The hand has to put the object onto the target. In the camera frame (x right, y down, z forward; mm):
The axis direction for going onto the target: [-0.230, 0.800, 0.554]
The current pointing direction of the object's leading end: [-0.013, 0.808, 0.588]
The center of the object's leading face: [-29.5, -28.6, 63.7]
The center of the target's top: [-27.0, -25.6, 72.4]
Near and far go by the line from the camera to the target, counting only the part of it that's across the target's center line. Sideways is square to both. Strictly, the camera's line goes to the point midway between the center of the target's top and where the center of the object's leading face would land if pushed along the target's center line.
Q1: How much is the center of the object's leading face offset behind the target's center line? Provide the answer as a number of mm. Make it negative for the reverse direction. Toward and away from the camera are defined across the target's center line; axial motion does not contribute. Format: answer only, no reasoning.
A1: -3.9
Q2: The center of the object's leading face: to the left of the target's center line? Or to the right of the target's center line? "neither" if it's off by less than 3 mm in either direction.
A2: Left
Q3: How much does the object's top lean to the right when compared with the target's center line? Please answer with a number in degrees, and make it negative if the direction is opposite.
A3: -12
